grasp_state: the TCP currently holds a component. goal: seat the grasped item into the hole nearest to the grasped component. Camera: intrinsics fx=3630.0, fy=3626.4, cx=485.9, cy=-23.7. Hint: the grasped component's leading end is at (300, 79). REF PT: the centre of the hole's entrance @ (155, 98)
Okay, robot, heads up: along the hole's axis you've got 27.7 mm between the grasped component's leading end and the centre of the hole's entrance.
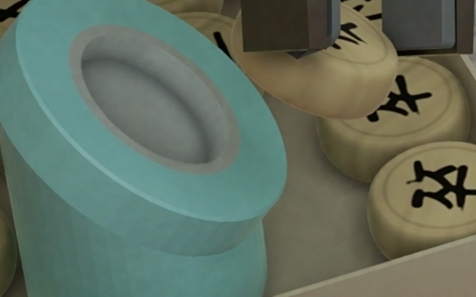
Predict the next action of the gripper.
Swing the component's rear end 11° right and 6° toward the camera, pivoting on its leading end. Shift the component 17.4 mm left and 10.8 mm away from the camera. Then guide it straight in.

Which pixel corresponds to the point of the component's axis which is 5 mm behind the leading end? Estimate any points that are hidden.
(312, 55)

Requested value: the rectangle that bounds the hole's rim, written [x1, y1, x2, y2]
[80, 34, 228, 163]

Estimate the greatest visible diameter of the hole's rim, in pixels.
173 px

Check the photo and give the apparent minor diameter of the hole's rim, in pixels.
92 px

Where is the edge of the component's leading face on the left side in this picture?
(230, 41)

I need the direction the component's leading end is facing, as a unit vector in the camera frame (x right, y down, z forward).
[-0.43, 0.83, 0.35]

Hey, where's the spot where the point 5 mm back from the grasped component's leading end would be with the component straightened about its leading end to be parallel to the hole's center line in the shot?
(316, 59)

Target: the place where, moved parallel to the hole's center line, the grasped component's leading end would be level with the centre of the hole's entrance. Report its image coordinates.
(212, 186)
